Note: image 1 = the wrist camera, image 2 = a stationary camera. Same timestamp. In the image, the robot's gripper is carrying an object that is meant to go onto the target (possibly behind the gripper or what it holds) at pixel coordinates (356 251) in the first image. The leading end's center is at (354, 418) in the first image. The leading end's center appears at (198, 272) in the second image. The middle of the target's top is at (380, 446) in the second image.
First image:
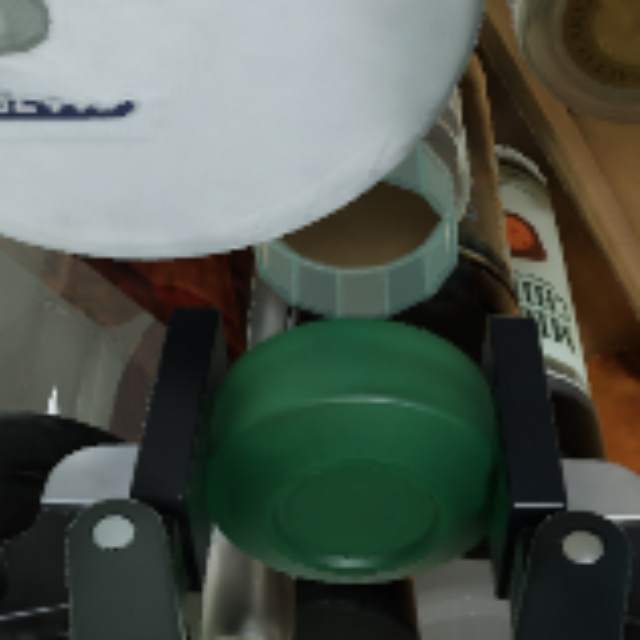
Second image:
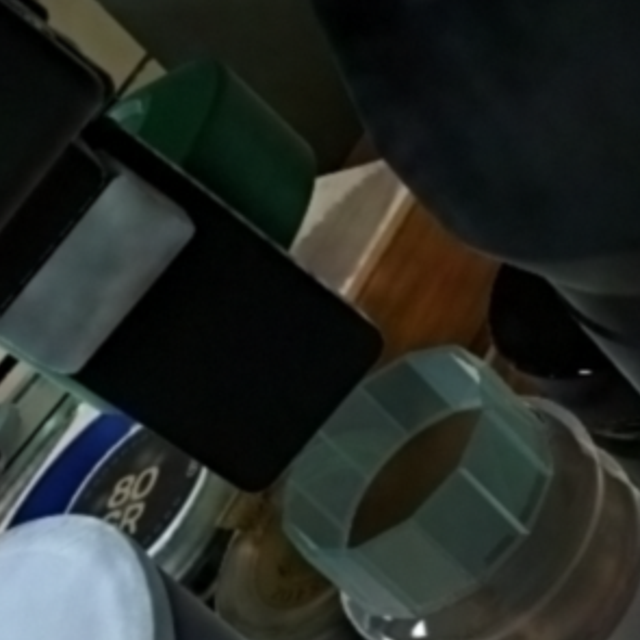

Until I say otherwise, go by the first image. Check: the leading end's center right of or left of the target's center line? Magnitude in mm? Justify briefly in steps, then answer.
Leading end at (354, 418), target at (356, 251)
Gap along the axis ≈ 35.0 mm
Pushed straight on, it lands at (352, 250)
Its miss has a component of 3.5 px left
Scale that way ≈ 6.04 px/mm
Offset = 3.5 / 6.04 = 0.6 mm
Answer: left, 0.6 mm
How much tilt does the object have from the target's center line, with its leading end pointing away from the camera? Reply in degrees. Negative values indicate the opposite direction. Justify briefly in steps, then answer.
If it were straight, the object would be seen about 53° from end-on
It's seen about 47° from end-on
Its tail end leans 53 - 47 = 6° towards the camera, so its leading end points away from the camera
Answer: 6
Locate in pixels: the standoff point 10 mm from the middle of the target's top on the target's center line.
(356, 294)
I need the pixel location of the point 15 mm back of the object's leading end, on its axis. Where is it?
(355, 500)
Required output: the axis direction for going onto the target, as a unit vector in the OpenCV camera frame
[-0.05, -0.68, 0.73]
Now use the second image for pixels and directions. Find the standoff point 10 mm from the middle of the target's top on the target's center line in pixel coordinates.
(331, 399)
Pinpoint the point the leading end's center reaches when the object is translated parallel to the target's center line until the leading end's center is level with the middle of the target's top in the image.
(381, 449)
